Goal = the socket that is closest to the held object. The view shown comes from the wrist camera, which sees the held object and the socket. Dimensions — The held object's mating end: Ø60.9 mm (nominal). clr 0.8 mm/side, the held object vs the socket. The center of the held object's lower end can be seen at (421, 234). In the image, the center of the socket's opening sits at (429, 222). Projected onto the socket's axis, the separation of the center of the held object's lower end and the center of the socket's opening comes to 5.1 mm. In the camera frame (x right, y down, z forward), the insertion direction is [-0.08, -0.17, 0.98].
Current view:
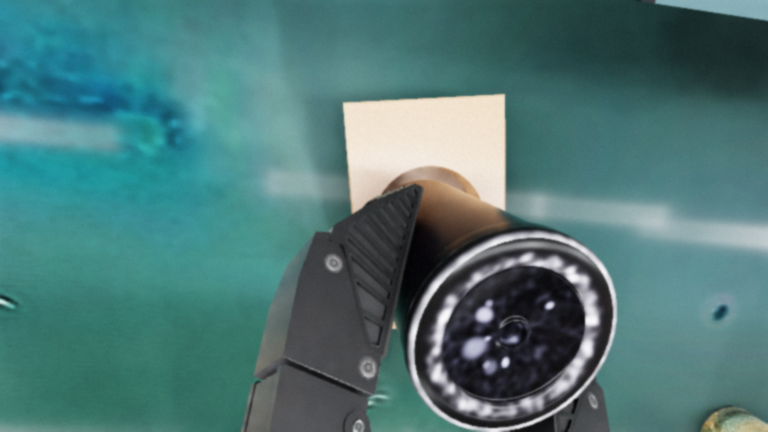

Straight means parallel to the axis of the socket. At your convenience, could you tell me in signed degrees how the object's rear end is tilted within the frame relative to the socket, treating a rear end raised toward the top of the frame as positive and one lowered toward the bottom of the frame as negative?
-4.7°
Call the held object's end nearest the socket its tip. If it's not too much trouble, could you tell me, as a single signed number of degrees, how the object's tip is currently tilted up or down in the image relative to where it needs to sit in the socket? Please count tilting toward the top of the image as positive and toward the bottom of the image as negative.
+4.7°
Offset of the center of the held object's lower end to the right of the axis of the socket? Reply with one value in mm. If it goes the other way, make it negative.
-5
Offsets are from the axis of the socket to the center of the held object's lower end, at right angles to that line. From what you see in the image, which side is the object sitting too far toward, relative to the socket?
The left
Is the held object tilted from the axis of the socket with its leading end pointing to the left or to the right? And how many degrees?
5.3 degrees left
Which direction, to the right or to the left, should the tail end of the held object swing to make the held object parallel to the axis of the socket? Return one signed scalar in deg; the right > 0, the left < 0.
-5.3
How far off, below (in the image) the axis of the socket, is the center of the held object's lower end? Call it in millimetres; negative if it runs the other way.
+6
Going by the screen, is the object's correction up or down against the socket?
The correction is up on the screen.
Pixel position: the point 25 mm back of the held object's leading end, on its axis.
(435, 250)
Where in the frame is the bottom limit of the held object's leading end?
(419, 286)
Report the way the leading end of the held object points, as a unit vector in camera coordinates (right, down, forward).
[-0.17, -0.24, 0.95]
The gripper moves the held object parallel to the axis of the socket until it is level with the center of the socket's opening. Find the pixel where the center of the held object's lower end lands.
(419, 232)
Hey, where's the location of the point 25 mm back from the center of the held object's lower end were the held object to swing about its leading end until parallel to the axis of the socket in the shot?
(431, 246)
